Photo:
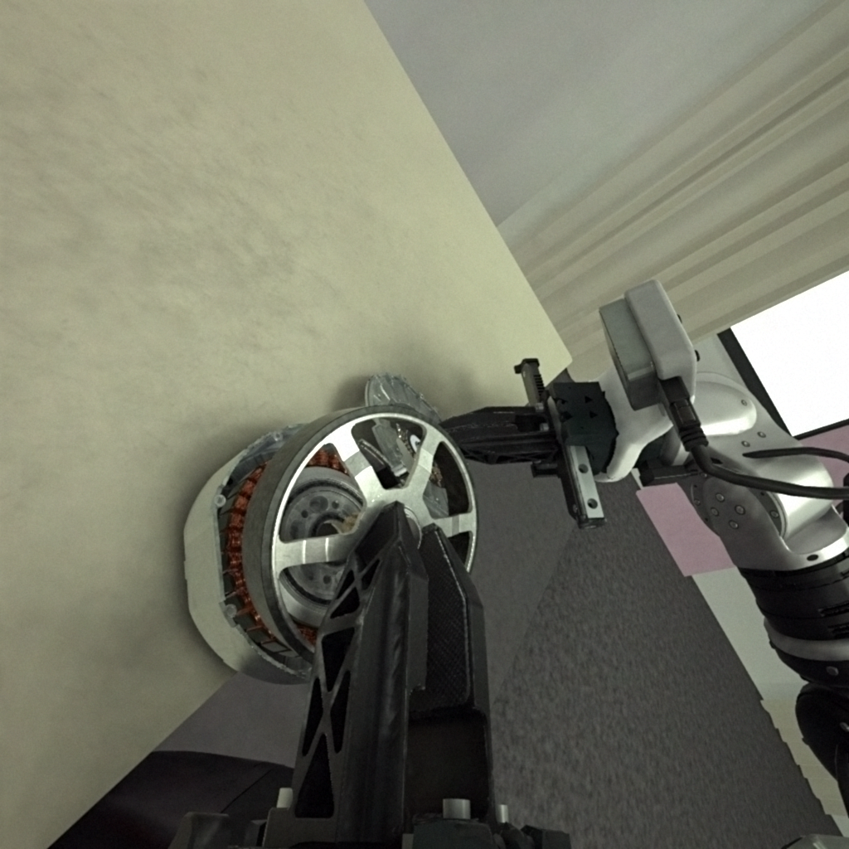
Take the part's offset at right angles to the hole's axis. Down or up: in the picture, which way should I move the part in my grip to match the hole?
down

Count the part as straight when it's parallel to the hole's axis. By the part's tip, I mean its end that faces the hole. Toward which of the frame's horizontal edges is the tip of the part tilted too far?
Toward the top edge

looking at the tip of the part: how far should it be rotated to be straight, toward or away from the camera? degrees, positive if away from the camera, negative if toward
-12°

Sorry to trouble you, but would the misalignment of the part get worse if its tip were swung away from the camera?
Yes
